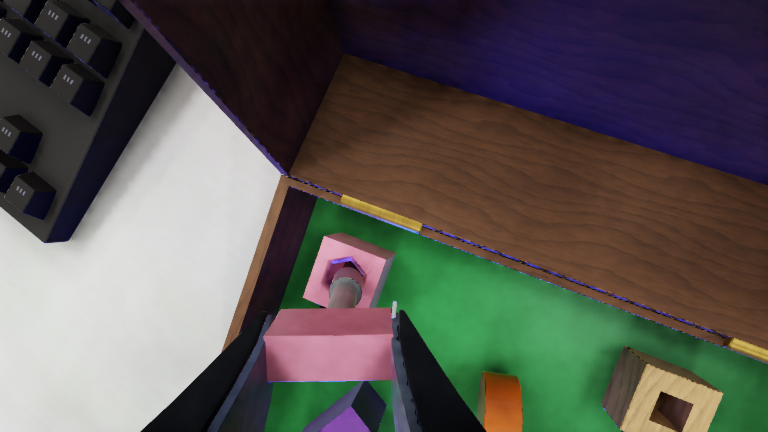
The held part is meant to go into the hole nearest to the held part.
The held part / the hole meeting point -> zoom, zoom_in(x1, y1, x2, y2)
zoom_in(280, 210, 420, 350)
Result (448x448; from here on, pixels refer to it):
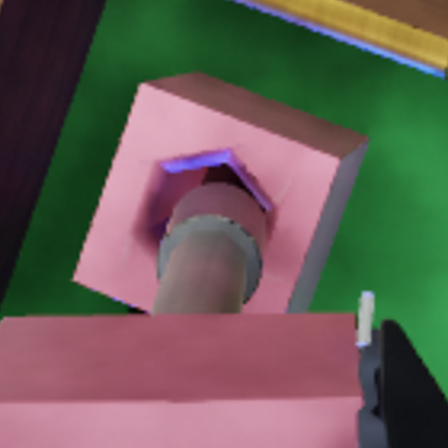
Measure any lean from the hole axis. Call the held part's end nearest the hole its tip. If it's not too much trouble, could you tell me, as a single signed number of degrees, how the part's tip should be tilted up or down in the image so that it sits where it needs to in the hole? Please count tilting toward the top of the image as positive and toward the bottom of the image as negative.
-6.8°
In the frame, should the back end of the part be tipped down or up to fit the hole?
up
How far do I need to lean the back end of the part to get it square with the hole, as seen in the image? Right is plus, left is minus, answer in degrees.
-10.1°
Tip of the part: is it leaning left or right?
Left.
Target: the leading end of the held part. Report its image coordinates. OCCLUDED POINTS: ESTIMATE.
(218, 229)
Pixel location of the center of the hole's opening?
(203, 221)
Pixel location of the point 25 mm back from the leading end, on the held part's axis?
(200, 302)
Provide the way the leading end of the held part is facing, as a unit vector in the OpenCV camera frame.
[-0.01, -0.13, 0.99]
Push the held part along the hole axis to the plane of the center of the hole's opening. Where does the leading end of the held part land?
(223, 225)
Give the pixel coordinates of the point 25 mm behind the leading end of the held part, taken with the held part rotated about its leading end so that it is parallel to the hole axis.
(155, 271)
